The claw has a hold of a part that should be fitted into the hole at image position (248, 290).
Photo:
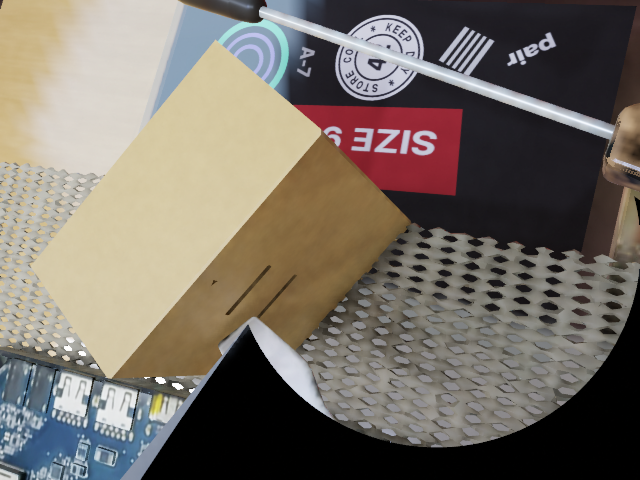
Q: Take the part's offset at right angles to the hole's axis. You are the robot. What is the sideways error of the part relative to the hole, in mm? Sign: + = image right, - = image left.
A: -7.2 mm

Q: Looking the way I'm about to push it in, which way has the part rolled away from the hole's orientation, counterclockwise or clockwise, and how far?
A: Clockwise, 12°.

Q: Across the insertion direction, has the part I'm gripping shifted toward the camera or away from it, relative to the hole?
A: It has shifted away from the camera.

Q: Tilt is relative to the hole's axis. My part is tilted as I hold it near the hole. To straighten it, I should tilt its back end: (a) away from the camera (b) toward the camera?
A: a

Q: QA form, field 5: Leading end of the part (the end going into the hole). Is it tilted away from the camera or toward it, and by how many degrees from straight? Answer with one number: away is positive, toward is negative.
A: 8°

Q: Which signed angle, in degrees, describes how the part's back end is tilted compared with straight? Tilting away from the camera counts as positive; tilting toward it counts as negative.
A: -8°
